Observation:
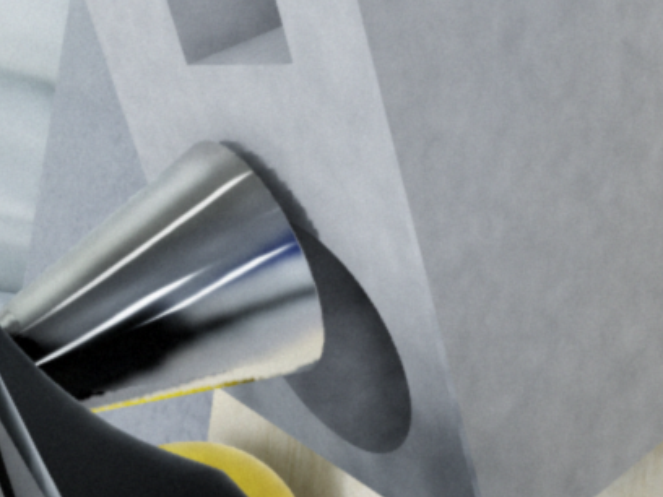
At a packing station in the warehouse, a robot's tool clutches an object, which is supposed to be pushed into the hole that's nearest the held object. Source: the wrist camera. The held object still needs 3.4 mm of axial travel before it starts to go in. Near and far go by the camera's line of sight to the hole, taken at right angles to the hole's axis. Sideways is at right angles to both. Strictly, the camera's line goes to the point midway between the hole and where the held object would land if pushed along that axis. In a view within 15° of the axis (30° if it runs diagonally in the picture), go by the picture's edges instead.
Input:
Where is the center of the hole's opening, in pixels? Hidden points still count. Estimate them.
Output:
(315, 334)
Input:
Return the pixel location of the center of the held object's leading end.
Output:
(248, 256)
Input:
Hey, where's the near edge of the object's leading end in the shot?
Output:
(289, 222)
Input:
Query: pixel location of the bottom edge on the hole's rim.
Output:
(384, 453)
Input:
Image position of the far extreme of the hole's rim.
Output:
(268, 353)
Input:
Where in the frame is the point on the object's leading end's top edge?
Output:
(191, 148)
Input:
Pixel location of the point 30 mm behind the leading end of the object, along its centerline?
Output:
(85, 334)
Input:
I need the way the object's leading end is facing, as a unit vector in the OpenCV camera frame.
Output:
[0.87, -0.38, 0.31]
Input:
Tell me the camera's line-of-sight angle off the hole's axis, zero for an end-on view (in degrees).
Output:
64°
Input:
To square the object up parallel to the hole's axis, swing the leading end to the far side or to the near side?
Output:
Far side
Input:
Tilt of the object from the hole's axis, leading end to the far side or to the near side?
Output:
Near side
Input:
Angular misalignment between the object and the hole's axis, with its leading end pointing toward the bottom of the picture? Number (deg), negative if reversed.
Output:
2
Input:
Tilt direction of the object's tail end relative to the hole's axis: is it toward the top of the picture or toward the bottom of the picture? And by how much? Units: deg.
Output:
Up, 2°
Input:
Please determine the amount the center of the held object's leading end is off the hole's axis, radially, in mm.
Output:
16.5 mm
